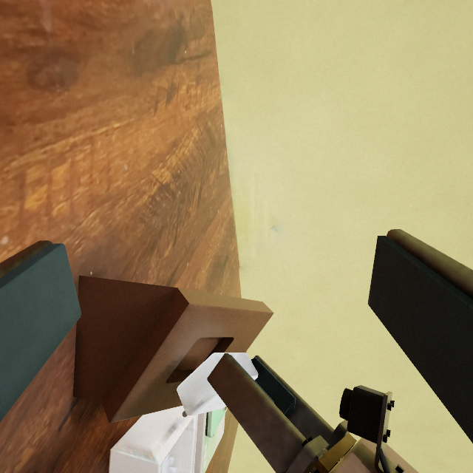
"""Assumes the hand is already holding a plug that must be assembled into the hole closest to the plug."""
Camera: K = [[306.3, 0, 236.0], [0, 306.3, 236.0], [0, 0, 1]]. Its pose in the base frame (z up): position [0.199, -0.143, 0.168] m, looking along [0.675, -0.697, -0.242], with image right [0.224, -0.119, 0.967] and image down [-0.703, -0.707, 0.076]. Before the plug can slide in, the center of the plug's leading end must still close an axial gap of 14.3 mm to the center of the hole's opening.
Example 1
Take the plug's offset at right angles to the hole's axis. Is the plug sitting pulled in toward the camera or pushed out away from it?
Pulled in toward the camera, 4.6 mm.
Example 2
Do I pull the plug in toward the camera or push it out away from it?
Push it out away from the camera, 4.6 mm.
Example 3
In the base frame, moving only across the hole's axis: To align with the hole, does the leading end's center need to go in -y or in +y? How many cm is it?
-y, 0.48 cm
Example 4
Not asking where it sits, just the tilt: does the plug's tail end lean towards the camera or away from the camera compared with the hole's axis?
Away
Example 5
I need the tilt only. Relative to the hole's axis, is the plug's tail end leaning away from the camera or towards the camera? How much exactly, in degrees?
Away, 4°
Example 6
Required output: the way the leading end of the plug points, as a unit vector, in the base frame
[0.74, 0.08, -0.67]
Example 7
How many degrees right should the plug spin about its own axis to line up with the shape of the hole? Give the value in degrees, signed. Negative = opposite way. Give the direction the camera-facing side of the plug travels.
-3
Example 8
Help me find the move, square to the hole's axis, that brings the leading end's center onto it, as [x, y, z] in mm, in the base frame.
[-1.6, -4.8, -1.4]
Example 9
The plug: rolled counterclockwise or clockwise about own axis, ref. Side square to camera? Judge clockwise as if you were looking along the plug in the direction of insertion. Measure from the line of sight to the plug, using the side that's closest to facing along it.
Counterclockwise
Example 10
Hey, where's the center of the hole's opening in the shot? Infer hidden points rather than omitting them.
(201, 359)
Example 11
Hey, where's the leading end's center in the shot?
(212, 368)
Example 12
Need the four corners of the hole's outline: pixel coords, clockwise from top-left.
(196, 337), (235, 337), (206, 377), (164, 384)
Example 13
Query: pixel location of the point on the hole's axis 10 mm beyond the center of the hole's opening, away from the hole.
(208, 368)
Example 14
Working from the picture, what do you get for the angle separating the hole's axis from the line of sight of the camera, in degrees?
64°
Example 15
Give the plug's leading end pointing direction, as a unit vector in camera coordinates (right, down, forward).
[-0.50, -0.62, 0.60]
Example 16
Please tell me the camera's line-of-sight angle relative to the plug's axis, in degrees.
70°
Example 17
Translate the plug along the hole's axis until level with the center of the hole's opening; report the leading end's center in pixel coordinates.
(202, 354)
